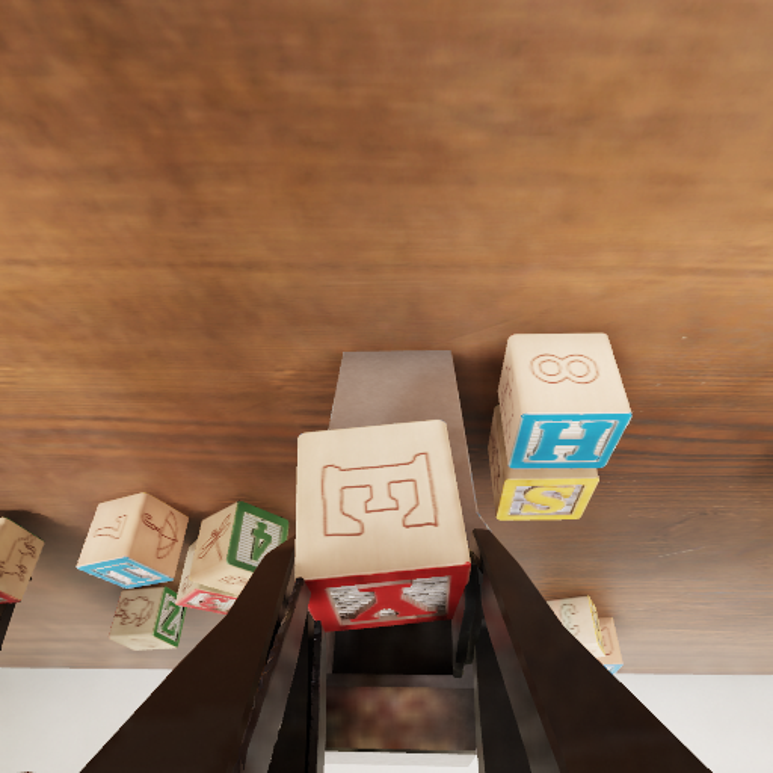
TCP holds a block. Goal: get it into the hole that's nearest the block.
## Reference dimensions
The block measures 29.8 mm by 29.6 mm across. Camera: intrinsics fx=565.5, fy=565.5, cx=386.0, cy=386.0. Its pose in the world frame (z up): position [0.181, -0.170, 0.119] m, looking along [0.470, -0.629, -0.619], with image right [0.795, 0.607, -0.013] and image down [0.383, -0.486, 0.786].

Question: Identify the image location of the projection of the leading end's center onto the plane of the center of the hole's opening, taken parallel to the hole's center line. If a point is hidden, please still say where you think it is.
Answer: [388, 572]
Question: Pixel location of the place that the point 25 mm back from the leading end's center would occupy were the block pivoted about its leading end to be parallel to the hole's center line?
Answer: [379, 505]
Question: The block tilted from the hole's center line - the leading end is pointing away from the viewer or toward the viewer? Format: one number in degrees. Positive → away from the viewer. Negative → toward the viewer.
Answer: 0
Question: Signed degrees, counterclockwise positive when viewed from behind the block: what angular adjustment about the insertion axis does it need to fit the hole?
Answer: -6
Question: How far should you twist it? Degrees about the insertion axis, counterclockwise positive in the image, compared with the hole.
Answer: -6
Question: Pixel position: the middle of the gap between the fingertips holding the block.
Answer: [395, 551]
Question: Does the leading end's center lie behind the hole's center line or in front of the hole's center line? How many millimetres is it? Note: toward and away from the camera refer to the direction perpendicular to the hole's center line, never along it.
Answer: Behind, 7 mm
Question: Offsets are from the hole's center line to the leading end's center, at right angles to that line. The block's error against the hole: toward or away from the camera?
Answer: Away
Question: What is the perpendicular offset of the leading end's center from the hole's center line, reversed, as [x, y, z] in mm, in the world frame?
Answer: [0.9, 0.8, 6.5]
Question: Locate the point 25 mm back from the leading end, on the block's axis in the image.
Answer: [378, 504]
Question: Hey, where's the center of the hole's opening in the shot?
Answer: [392, 600]
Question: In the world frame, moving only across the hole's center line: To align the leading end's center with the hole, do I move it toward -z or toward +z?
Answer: +z
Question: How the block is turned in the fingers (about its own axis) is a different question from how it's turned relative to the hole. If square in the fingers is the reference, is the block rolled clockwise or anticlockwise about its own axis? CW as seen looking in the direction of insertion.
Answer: Anticlockwise
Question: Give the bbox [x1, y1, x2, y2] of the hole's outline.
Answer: [320, 536, 464, 675]
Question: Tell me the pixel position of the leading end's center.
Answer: [385, 556]
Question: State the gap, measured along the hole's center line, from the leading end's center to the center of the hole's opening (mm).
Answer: 10 mm
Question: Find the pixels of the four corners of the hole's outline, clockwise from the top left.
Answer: [332, 536], [456, 536], [464, 675], [320, 673]
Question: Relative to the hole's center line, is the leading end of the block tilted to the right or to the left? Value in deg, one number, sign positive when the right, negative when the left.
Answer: 0
